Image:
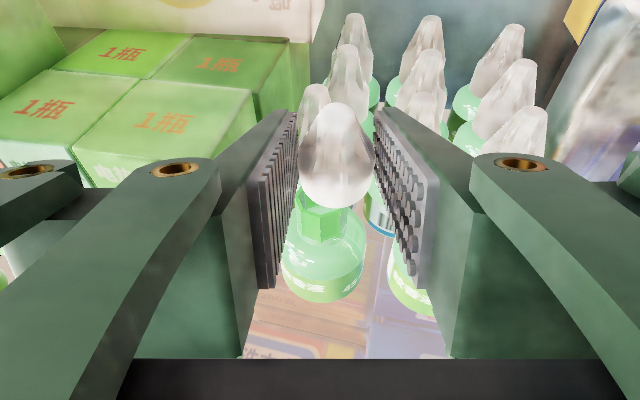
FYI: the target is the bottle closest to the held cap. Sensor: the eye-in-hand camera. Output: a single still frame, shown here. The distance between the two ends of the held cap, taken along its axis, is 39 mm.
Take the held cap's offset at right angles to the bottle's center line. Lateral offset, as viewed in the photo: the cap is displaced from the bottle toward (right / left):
Right
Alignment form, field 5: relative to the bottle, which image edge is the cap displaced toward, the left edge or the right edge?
Right edge
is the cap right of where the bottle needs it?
yes
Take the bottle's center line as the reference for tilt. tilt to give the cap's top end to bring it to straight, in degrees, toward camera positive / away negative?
-23°
